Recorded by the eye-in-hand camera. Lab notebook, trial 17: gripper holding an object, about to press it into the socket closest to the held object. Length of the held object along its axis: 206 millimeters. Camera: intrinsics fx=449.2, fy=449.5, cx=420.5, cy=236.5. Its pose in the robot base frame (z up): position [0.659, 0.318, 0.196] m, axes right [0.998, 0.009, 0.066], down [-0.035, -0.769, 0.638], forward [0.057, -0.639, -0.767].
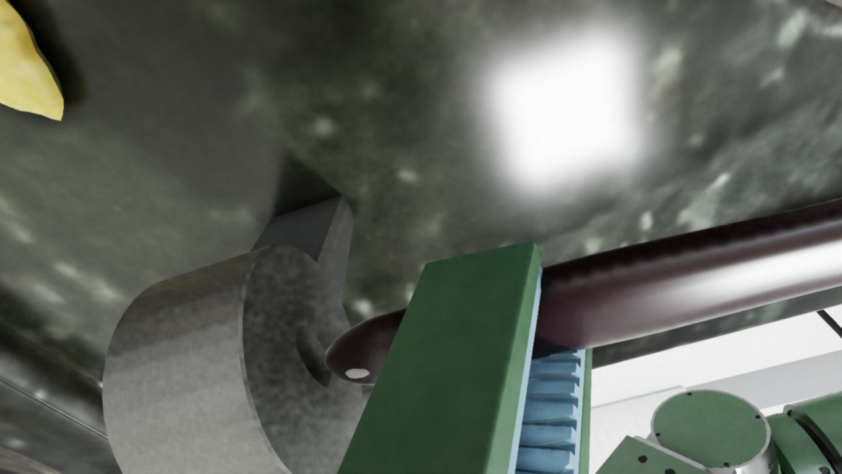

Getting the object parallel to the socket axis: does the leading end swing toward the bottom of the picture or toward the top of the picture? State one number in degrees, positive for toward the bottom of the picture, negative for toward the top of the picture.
1
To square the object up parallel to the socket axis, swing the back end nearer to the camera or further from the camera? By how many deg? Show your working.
If it were straight, the object would be seen about 66° from end-on
It's seen about 46° from end-on
Its back end leans 66 - 46 = 20° nearer to the camera, so its leading end points further from the camera
Final answer: Further, 20 deg
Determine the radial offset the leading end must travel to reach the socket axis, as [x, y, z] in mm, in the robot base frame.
[-0.6, 1.7, -2.9]
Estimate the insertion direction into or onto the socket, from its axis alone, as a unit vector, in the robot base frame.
[-0.94, -0.34, 0.00]
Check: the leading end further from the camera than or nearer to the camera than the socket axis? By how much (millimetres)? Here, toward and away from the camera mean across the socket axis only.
Nearer, 0.4 mm
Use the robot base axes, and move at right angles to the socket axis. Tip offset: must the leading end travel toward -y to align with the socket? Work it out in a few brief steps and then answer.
Move toward the bottom of the picture ≈ -3.4 mm, along [0.21, -0.59, 0.78]
Move further from the camera ≈ 0.4 mm, along [0.26, -0.73, -0.63]
y: -3.4 × -0.59 + 0.4 × -0.73 = 1.7 mm
Final answer: No
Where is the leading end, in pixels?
(333, 365)
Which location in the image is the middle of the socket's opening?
(314, 356)
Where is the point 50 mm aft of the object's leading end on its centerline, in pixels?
(516, 320)
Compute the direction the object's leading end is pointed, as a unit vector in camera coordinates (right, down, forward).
[-0.82, 0.32, 0.48]
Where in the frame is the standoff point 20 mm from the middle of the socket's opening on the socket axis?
(387, 336)
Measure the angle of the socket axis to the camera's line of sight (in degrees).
64 deg
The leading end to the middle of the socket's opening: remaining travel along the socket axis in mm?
4.5 mm
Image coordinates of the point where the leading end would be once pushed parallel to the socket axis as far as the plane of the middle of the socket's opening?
(316, 369)
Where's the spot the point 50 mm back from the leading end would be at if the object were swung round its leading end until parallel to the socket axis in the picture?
(528, 312)
